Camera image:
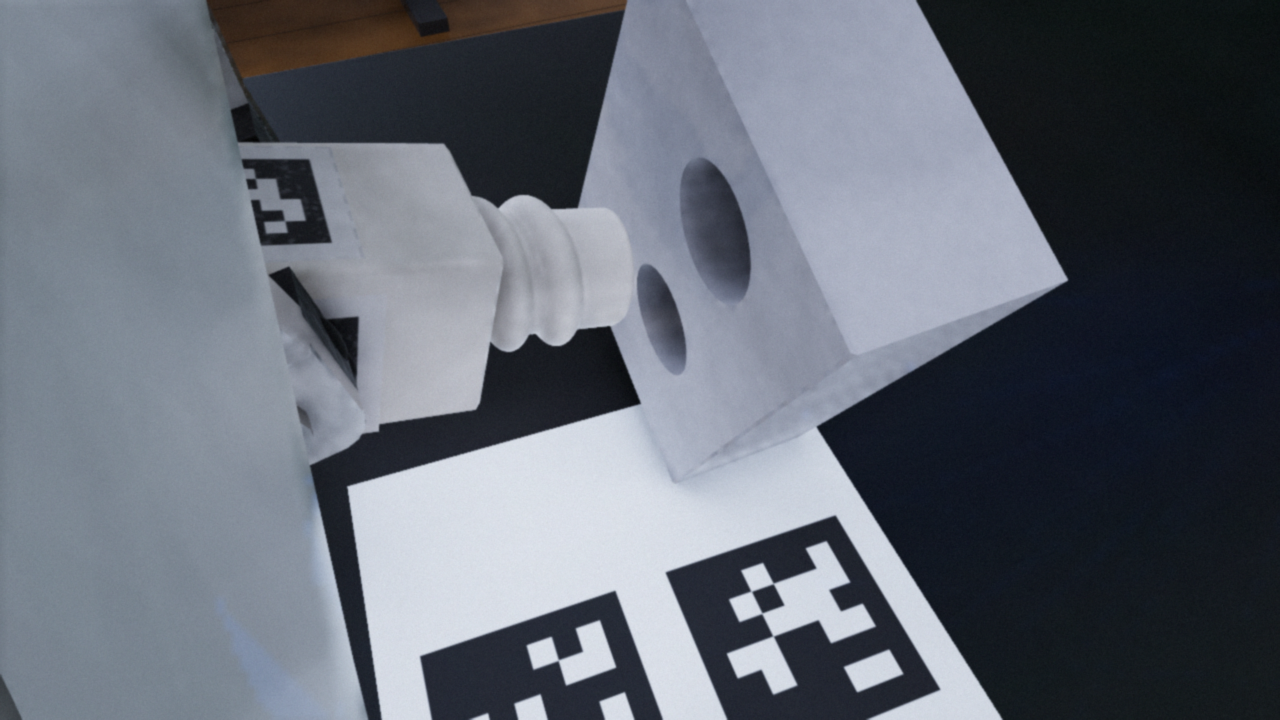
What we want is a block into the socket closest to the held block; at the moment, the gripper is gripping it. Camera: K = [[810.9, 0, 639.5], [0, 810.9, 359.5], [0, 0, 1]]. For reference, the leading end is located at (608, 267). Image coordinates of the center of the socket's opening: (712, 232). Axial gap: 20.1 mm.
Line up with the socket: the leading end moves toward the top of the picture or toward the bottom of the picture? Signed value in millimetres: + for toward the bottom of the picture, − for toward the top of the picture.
-0.7
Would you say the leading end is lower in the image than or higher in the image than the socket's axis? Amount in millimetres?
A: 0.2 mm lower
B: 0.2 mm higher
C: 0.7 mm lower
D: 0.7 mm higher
C
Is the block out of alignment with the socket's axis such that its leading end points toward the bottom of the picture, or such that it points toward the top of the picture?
Down
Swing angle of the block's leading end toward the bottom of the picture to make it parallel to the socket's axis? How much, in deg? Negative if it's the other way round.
-11
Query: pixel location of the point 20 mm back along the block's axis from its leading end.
(495, 275)
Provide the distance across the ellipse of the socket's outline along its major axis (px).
152 px
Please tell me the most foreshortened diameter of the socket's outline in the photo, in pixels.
61 px
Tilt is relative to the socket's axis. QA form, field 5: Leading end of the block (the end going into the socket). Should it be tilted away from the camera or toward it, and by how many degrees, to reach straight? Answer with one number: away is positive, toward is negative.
-10°
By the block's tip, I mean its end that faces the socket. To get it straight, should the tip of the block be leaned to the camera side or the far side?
Lean it 10° to the camera side.
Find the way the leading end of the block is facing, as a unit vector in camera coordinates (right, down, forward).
[0.88, -0.12, 0.46]
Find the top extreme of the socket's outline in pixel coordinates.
(692, 158)
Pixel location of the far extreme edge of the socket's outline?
(686, 240)
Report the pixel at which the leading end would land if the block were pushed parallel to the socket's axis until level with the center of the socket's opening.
(712, 236)
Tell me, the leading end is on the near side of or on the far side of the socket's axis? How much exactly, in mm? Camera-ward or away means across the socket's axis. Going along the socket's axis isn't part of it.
Far side, 0.5 mm
